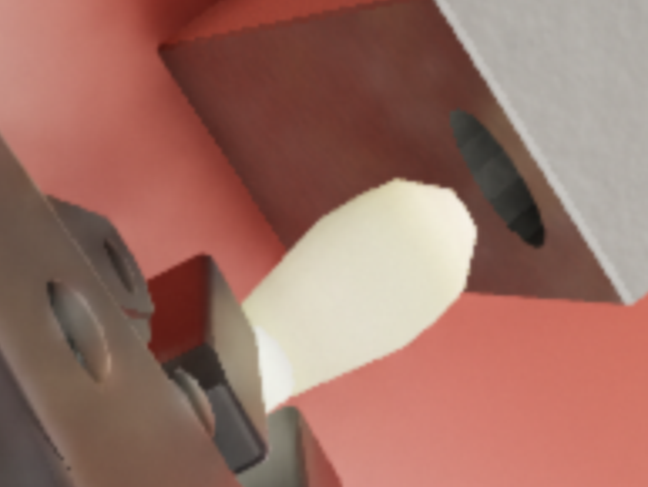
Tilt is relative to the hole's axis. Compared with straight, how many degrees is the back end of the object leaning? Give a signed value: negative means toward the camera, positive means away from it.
+3°
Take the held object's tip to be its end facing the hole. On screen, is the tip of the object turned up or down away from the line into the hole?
down
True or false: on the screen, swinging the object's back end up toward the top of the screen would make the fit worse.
True
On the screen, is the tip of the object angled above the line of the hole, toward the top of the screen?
No
